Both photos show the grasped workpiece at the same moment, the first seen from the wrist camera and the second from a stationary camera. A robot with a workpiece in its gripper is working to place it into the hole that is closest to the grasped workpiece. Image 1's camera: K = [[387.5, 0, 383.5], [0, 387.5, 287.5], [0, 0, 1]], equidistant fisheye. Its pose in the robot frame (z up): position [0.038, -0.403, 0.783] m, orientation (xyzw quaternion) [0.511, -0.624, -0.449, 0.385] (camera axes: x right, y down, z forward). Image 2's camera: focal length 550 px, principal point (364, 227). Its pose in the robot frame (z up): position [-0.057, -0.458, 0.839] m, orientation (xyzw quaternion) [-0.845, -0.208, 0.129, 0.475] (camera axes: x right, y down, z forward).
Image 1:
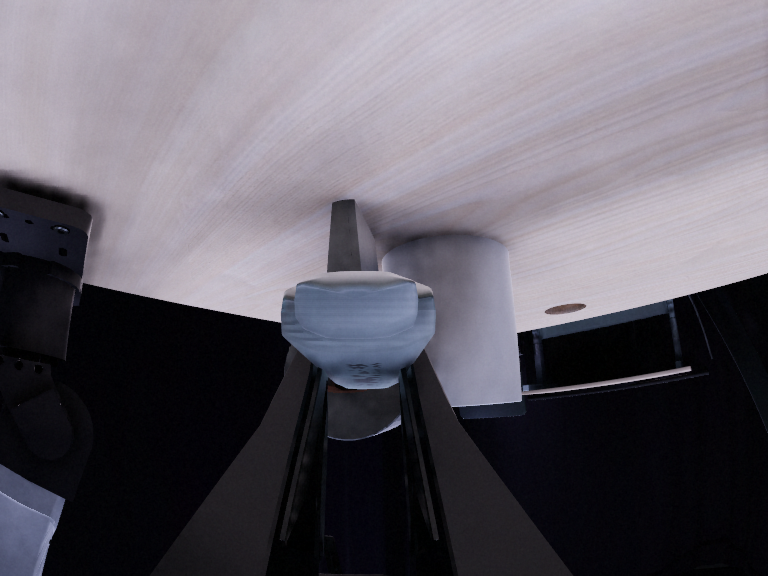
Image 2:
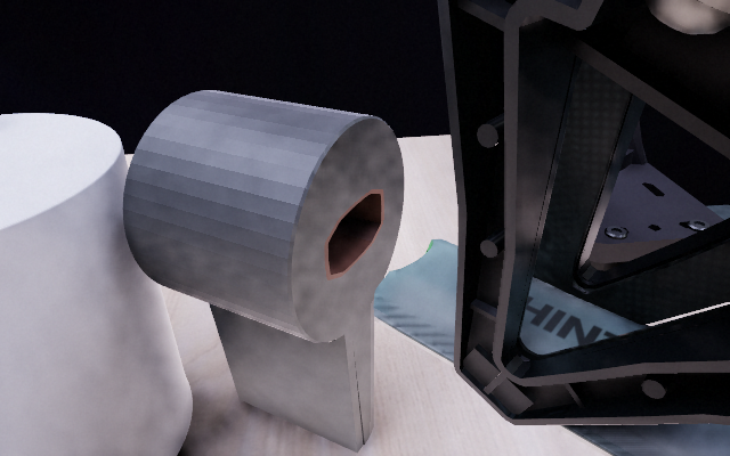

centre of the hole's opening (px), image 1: (345, 372)
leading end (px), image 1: (366, 370)
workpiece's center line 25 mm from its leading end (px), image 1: (365, 359)
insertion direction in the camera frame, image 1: [0.18, 0.29, 0.94]
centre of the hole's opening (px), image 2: (357, 232)
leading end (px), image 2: (409, 278)
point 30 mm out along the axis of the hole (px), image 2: (476, 263)
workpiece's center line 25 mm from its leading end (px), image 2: (520, 332)
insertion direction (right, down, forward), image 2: [-0.88, -0.23, 0.42]
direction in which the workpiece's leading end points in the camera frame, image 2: [-0.76, -0.35, 0.54]
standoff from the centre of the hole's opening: 20.1 mm
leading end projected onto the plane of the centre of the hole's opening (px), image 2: (327, 254)
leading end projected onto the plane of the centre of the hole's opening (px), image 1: (378, 375)
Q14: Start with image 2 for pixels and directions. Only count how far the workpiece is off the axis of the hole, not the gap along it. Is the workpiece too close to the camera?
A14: Yes.
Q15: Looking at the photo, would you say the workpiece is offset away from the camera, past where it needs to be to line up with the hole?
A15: No
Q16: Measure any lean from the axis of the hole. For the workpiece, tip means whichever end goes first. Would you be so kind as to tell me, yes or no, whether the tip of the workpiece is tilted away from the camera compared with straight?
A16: Yes
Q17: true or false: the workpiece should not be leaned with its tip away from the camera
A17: true
